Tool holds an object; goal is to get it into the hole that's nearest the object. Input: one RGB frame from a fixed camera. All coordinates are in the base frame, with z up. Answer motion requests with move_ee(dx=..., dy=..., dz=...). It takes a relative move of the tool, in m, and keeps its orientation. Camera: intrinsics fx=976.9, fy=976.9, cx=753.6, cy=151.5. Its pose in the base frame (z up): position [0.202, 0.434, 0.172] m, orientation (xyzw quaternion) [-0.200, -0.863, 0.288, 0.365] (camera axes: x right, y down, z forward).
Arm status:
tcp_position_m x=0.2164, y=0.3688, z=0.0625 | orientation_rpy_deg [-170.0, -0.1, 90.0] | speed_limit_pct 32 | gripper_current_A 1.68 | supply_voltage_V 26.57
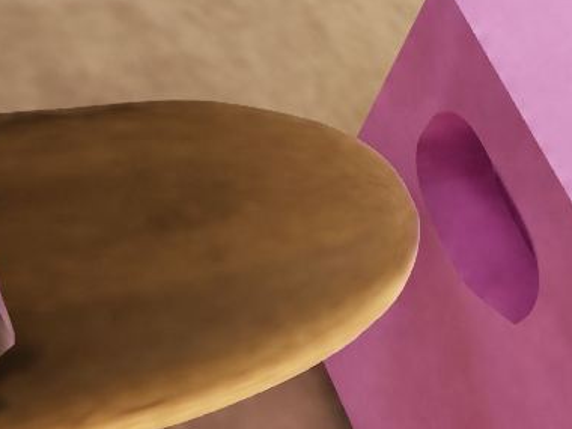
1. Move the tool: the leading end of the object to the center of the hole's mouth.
move_ee(dx=-0.0091, dy=0.0032, dz=-0.0013)
